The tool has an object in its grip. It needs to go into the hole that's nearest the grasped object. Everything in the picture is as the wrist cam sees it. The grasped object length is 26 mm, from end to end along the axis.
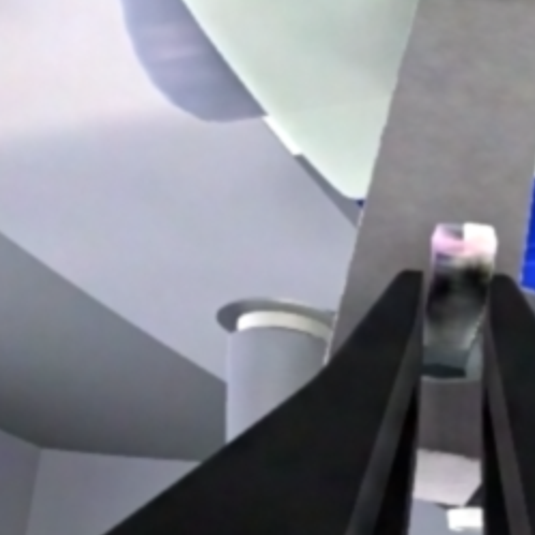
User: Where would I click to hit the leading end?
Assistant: [447, 335]
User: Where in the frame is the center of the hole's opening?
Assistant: [443, 354]
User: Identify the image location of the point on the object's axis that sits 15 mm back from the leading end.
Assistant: [456, 284]
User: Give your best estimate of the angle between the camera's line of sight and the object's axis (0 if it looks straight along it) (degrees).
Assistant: 26
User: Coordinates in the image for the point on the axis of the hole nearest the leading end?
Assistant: [444, 350]
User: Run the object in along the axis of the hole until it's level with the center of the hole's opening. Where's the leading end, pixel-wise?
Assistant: [445, 339]
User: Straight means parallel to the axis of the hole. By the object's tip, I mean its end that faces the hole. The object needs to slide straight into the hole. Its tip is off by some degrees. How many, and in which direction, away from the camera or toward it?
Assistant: 5 degrees, toward the camera.
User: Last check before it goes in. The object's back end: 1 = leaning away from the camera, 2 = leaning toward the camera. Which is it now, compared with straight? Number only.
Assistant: 1
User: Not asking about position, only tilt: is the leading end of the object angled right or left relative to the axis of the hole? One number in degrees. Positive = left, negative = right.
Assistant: -2
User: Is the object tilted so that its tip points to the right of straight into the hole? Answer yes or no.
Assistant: yes
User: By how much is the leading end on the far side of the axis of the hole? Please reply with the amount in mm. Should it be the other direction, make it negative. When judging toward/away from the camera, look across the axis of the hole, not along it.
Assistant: 2
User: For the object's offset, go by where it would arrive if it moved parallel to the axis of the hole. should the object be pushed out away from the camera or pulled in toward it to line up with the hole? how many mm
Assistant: pulled in toward the camera, 2 mm
